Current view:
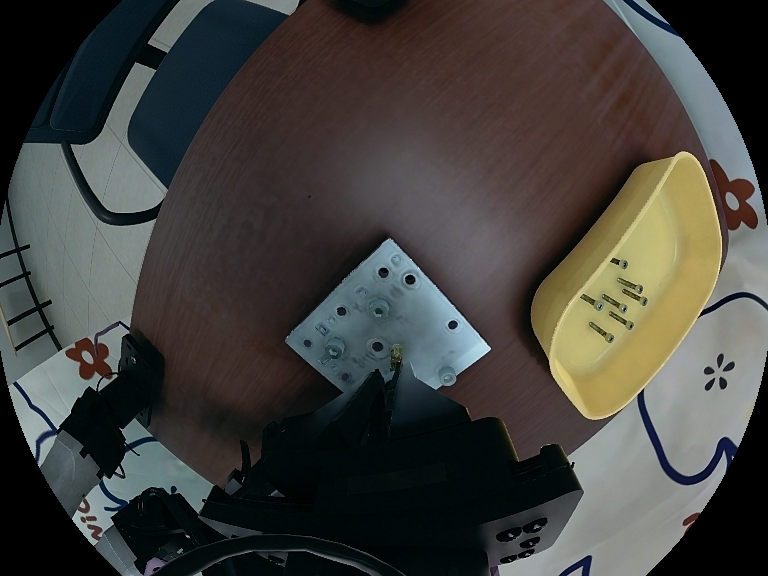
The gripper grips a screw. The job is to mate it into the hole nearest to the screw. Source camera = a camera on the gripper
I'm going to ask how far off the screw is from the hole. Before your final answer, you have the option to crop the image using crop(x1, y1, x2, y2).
crop(340, 300, 440, 400)
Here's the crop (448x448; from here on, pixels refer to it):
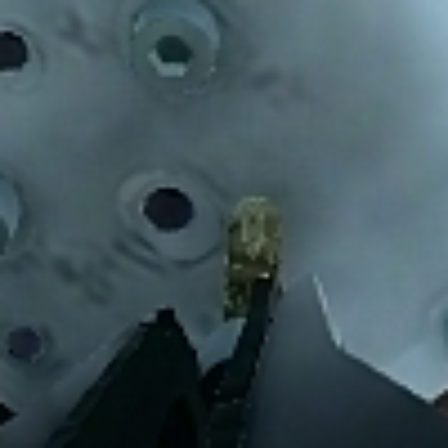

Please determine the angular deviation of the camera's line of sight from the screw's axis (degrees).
30.1

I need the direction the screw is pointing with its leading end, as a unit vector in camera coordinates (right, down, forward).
[0.05, -0.30, 0.95]

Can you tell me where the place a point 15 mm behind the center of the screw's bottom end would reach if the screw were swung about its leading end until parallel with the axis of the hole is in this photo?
(251, 270)

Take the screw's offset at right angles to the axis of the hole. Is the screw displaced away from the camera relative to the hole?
No

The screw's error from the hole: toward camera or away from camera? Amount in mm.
Toward camera, 6.3 mm.

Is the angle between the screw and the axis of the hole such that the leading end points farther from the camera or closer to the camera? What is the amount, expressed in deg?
0.6° farther

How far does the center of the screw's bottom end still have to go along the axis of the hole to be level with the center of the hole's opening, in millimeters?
9.4 mm

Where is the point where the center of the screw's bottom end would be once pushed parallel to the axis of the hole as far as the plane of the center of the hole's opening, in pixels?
(255, 185)

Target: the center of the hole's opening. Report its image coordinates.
(168, 210)

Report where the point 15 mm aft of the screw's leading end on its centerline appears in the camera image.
(253, 269)

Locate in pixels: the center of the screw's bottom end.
(254, 216)
